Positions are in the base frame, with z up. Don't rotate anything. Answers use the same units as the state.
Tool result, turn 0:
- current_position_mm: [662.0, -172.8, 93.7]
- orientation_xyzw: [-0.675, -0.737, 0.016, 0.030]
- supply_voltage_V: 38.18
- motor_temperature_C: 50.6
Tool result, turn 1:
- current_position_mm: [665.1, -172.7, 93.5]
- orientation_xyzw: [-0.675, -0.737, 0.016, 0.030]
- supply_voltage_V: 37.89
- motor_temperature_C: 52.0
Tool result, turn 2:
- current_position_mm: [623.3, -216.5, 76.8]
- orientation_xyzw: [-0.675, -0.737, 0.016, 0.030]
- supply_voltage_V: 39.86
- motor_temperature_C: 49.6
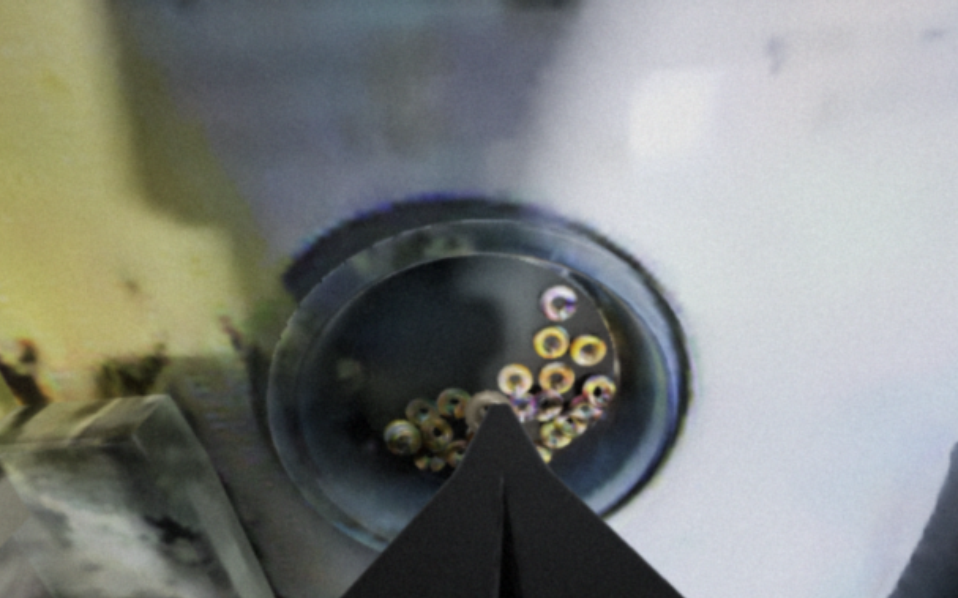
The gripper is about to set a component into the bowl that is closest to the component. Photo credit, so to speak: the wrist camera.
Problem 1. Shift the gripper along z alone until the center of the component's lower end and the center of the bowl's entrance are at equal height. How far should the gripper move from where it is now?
[0.0, 0.0, -15.1]

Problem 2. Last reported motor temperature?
49.6 C

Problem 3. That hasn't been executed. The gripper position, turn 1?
[665.1, -172.7, 93.5]
